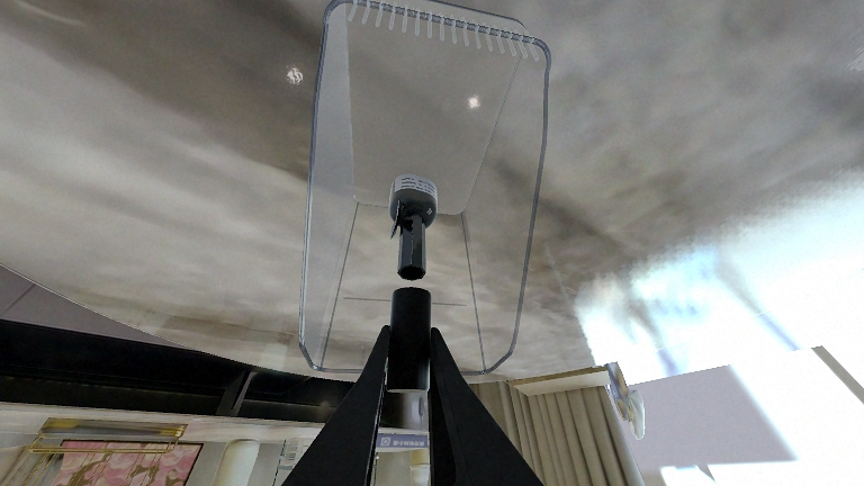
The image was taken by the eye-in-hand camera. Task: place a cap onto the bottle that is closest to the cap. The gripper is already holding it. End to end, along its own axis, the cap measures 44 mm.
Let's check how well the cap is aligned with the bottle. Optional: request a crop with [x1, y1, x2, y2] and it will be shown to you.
[310, 260, 480, 430]
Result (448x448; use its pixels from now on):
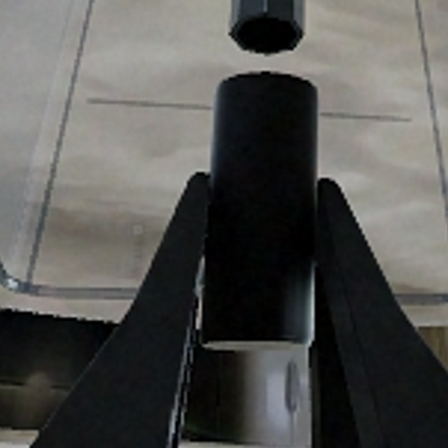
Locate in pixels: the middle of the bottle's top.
(266, 34)
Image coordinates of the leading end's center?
(267, 92)
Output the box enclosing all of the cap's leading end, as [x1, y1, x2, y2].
[214, 71, 318, 111]
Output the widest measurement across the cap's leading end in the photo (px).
104 px
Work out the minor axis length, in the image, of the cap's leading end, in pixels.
40 px
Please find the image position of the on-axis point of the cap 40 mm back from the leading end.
(256, 318)
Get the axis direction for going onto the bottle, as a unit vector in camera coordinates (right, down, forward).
[-0.03, -0.76, 0.65]
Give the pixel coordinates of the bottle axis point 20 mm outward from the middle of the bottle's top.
(265, 120)
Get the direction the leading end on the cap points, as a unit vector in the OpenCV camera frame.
[0.00, -0.83, 0.55]
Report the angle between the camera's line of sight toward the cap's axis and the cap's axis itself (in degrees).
67 deg
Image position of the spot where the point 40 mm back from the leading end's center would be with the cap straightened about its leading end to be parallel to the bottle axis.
(262, 312)
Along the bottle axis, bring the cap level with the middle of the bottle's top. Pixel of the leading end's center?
(268, 33)
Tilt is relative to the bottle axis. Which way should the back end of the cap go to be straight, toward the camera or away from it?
Toward the camera, by 8°.
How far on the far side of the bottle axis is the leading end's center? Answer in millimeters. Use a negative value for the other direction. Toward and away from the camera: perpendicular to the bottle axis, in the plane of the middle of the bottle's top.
-0.4
